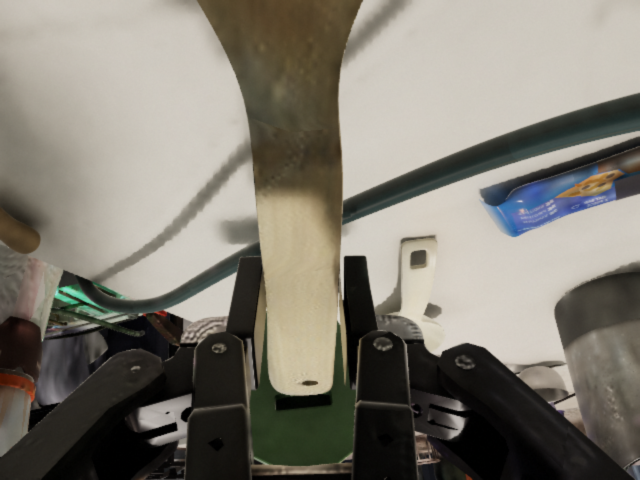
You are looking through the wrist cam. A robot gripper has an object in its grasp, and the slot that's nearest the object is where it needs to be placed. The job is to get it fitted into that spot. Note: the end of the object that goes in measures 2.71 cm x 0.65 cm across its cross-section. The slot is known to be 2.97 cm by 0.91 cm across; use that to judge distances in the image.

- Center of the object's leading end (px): [302, 389]
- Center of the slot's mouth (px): [303, 398]
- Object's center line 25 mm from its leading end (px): [301, 371]
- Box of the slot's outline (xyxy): [274, 388, 332, 410]
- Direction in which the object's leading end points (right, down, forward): [-0.01, 0.56, 0.83]
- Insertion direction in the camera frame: [-0.03, 0.46, 0.89]
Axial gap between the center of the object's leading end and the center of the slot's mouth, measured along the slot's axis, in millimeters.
Hard to tell when looking along the axis: probably 12 to 41 mm. A side view would settle it.
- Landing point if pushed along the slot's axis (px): [302, 399]
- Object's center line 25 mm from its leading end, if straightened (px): [303, 378]
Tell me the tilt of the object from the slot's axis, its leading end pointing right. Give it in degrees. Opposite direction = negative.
+1
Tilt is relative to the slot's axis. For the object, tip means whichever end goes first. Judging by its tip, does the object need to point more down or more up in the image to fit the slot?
up
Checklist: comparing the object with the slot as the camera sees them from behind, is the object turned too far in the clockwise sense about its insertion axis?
Yes
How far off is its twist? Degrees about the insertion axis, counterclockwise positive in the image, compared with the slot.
-5
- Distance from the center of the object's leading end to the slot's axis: 0 mm
